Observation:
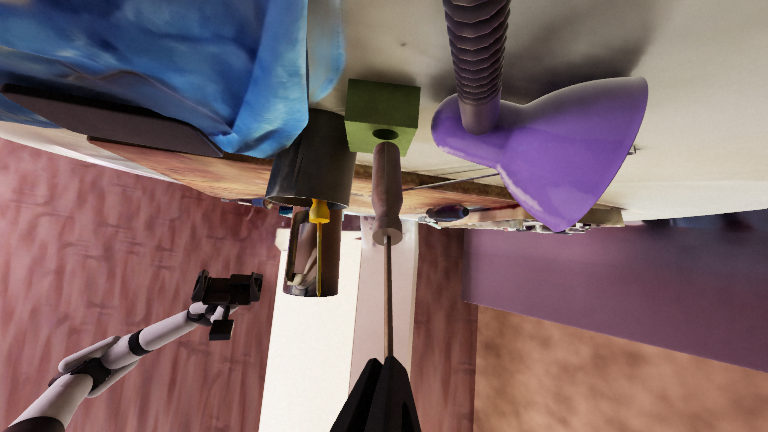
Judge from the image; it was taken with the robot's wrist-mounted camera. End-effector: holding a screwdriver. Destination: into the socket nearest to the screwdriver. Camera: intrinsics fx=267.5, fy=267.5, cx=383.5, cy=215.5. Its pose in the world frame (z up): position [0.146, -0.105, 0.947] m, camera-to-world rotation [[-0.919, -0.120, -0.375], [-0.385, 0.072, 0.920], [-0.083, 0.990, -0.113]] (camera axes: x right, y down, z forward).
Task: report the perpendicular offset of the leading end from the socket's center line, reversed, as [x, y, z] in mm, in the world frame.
[1.7, 0.7, 0.0]
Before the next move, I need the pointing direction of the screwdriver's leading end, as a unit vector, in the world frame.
[-0.16, 0.55, -0.82]
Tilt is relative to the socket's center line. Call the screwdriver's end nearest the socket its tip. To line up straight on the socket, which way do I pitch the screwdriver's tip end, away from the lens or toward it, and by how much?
Toward the lens, 35°
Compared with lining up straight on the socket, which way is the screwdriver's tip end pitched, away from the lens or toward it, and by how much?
Away from the lens, 35°
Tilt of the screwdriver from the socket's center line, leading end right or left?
Left
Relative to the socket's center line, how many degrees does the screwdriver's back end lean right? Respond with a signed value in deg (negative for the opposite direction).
3
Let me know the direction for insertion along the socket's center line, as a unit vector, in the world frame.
[0.00, 0.00, -1.00]
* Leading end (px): (386, 149)
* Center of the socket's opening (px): (385, 134)
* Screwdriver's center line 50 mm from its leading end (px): (387, 193)
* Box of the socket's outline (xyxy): [372, 128, 398, 140]
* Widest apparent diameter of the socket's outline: 27 px
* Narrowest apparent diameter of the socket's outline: 11 px
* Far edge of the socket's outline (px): (385, 140)
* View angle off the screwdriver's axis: 35°
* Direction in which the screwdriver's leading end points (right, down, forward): [0.00, -0.75, 0.66]
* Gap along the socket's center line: 12.5 mm
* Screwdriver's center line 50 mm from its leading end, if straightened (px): (381, 211)
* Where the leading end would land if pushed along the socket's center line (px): (387, 134)
